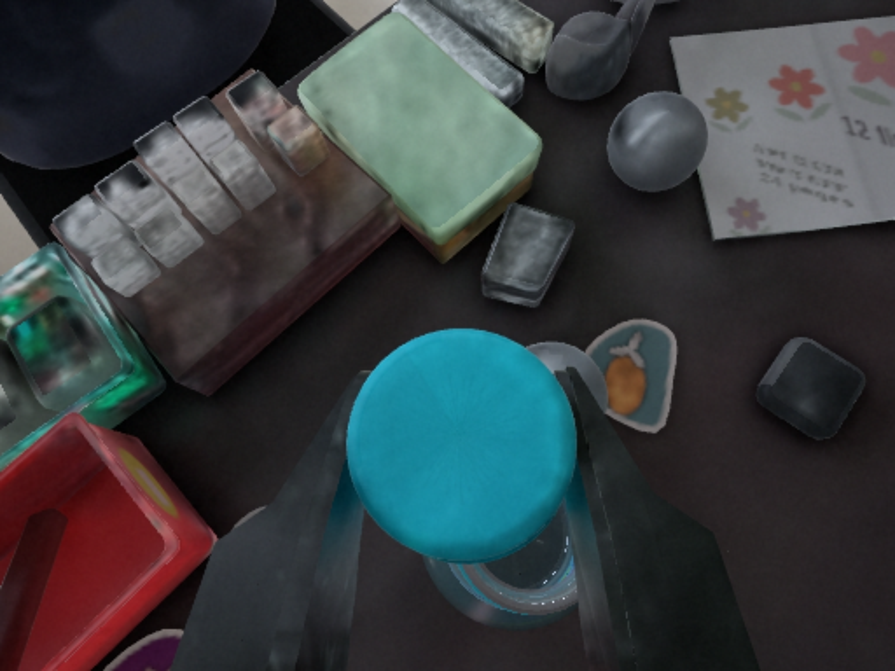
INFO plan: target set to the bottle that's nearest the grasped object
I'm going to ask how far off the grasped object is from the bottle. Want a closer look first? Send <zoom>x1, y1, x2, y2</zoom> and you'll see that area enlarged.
<zoom>230, 151, 750, 671</zoom>
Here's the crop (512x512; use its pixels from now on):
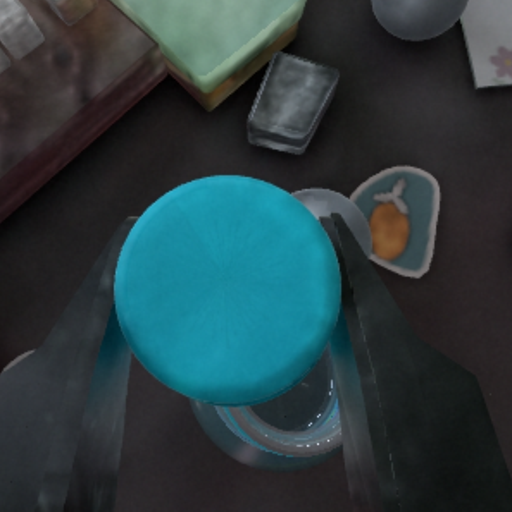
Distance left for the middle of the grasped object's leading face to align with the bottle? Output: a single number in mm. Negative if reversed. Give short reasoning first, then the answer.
Leading end at [231, 296], bottle at [298, 372]
Gap along the axis ≈ 9.0 mm
Pushed straight on, it lands at [233, 302]
Its miss has a component of 63.3 px left
Scale that way ≈ 5.98 px/mm
Offset = 63.3 / 5.98 = 10.6 mm
So: -10.6
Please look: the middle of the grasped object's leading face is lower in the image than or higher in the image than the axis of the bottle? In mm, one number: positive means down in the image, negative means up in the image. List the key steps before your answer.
Leading end at [231, 296], bottle at [298, 372]
Gap along the axis ≈ 9.0 mm
Pushed straight on, it lands at [233, 302]
Its miss has a component of 70.1 px up in the image
Scale that way ≈ 6.15 px/mm
Offset = 70.1 / 6.15 = 11.4 mm
So: -11.4
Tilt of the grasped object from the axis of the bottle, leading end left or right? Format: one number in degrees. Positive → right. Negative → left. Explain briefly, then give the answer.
Leading end at [231, 296]
10 mm back along its center line: [228, 288]
If it were straight, that would be at [227, 288]
The difference has a component of 0.2 px right
At about 7.14 px/mm, that's 0.2 / 7.14 = 0.0 mm
Its rear end leans asin(0.0 / 10) = 0° that way
So: 0
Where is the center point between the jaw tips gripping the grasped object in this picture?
[230, 224]
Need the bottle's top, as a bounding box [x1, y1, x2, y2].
[225, 298, 373, 453]
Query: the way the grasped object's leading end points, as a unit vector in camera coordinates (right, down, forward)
[0.07, 0.31, 0.95]
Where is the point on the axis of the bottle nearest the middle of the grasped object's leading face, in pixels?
[302, 373]
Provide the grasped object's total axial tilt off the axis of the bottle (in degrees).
0°
